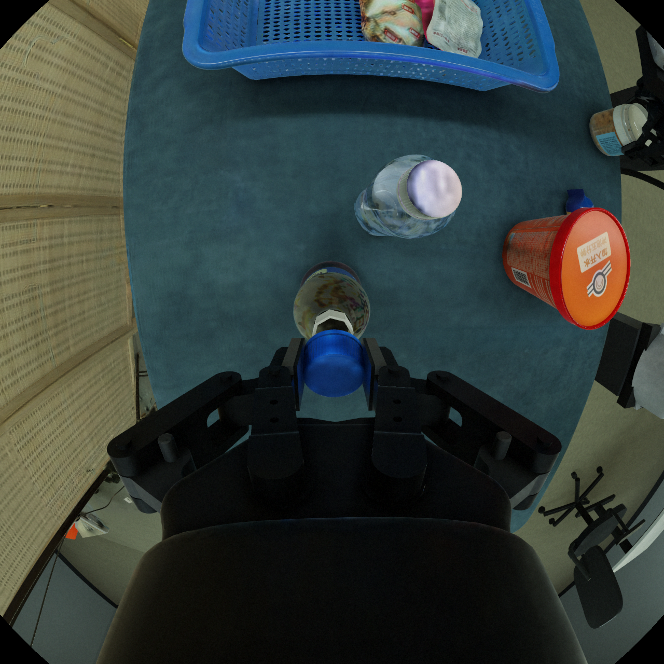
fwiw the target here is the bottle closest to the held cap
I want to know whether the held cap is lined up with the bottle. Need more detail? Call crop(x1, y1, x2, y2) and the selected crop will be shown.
crop(270, 300, 390, 420)
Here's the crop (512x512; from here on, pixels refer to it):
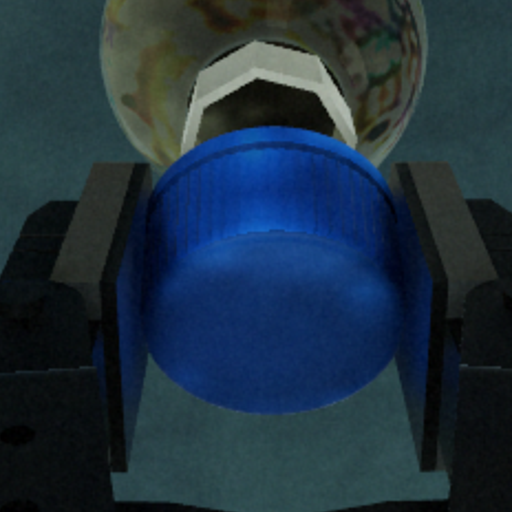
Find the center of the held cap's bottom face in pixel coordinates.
(271, 227)
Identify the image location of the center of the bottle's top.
(267, 153)
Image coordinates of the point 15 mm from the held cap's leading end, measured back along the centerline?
(273, 314)
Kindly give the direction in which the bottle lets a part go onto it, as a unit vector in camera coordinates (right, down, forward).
[-0.01, -0.32, 0.95]
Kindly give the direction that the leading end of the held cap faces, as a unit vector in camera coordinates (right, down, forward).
[-0.02, -0.59, 0.81]
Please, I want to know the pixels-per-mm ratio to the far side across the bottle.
6.7
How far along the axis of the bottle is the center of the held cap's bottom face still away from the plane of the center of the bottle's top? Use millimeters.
27.3 mm
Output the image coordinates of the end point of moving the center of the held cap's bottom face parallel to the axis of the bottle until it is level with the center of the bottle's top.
(267, 152)
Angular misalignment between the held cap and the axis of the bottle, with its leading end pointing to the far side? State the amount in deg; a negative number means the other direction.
-17.2
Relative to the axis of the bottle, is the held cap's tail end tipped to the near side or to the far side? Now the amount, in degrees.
far side, 17.2°
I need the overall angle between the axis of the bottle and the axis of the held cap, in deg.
17.2°
